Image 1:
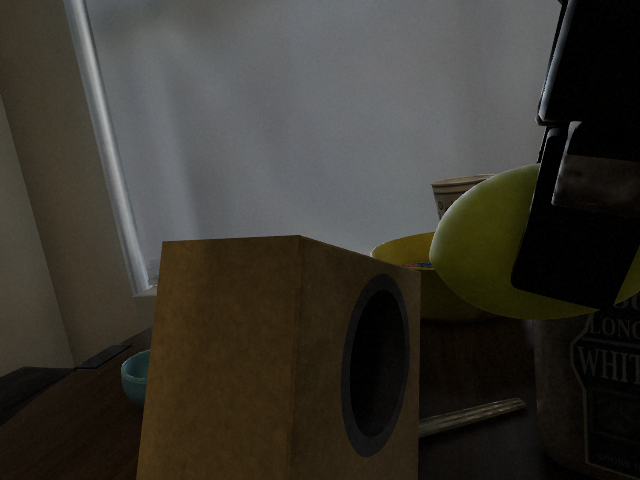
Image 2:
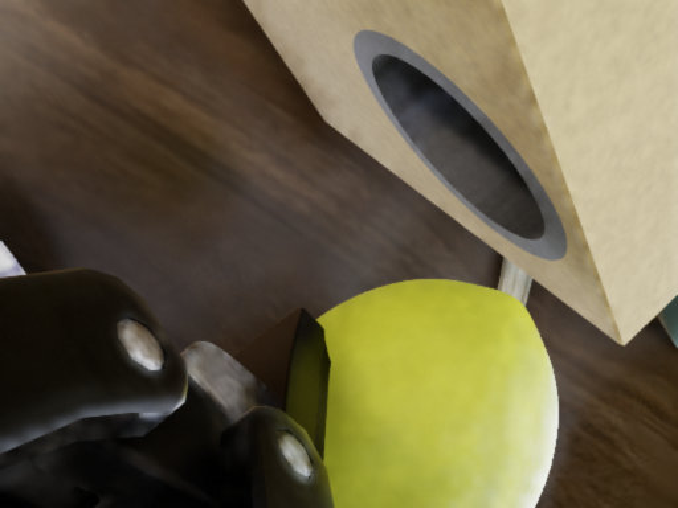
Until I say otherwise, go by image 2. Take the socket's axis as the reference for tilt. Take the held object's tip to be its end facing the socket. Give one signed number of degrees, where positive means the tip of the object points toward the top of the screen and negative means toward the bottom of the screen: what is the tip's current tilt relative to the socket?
4
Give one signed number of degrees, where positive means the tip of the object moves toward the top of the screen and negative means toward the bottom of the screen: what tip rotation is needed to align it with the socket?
-4
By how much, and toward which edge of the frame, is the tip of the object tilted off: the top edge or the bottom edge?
4° toward the top edge
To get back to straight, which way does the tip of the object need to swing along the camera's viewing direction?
Toward the camera
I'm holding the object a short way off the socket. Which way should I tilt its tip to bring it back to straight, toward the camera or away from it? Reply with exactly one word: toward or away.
toward
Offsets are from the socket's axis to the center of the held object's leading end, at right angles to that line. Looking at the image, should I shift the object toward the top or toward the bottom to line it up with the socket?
Shift it toward the top of the image.
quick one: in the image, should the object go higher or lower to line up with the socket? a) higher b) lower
a
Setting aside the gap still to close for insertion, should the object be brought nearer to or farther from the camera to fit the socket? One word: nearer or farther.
farther
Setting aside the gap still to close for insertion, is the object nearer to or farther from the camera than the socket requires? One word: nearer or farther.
nearer
